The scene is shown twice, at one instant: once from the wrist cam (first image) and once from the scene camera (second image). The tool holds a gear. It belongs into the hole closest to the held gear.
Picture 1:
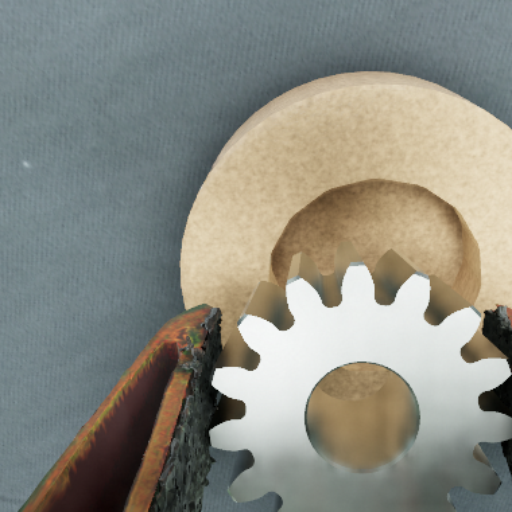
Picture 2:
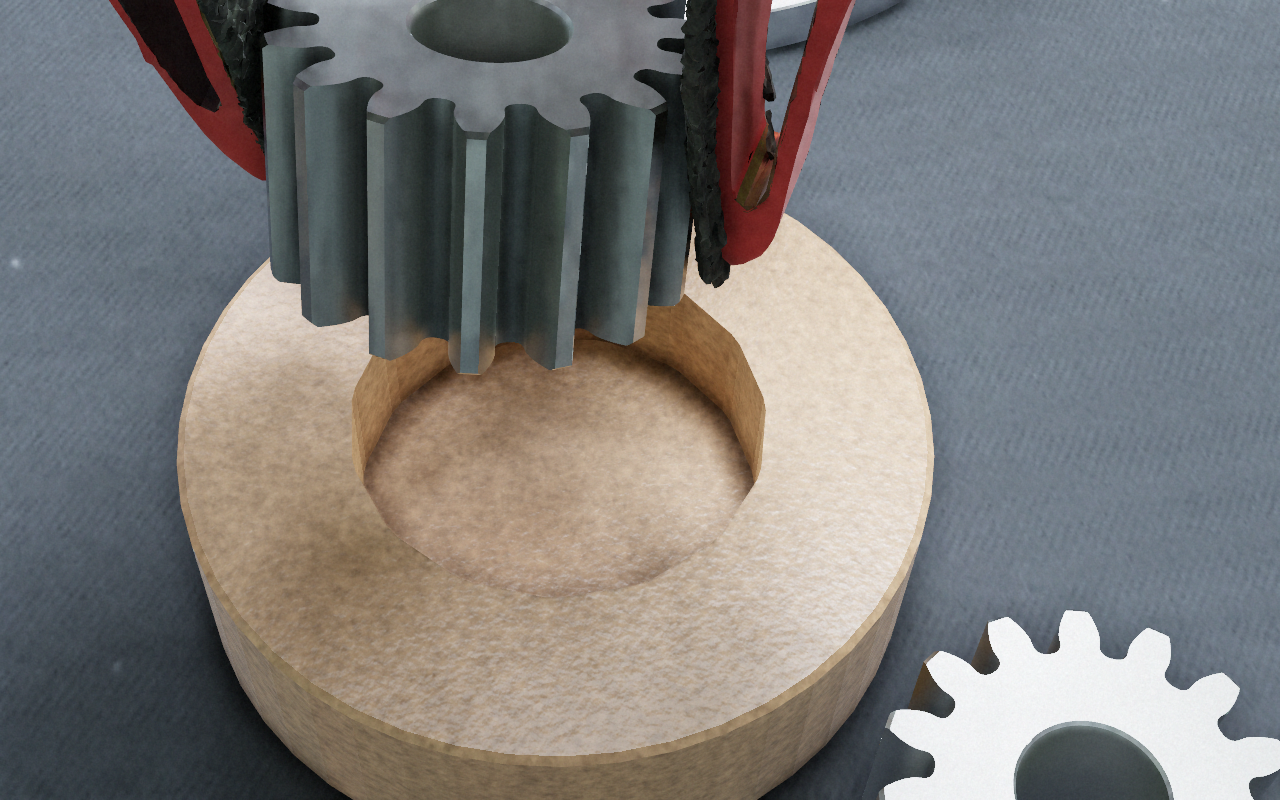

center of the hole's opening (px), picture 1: (374, 281)
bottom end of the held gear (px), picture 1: (349, 359)
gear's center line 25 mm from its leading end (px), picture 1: (362, 417)
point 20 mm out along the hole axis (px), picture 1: (387, 328)
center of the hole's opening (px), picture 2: (559, 416)
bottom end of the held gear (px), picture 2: (481, 252)
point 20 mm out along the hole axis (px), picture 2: (559, 304)
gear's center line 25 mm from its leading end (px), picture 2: (490, 26)
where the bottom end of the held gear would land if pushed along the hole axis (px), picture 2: (490, 412)
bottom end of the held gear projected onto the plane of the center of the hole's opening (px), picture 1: (339, 288)
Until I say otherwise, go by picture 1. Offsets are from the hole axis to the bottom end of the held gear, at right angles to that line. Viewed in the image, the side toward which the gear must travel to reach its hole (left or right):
Right
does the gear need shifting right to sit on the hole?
yes
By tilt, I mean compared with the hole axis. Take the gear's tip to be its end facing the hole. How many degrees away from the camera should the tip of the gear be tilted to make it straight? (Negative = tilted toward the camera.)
-16.1°
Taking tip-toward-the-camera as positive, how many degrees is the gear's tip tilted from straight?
-16.1 degrees
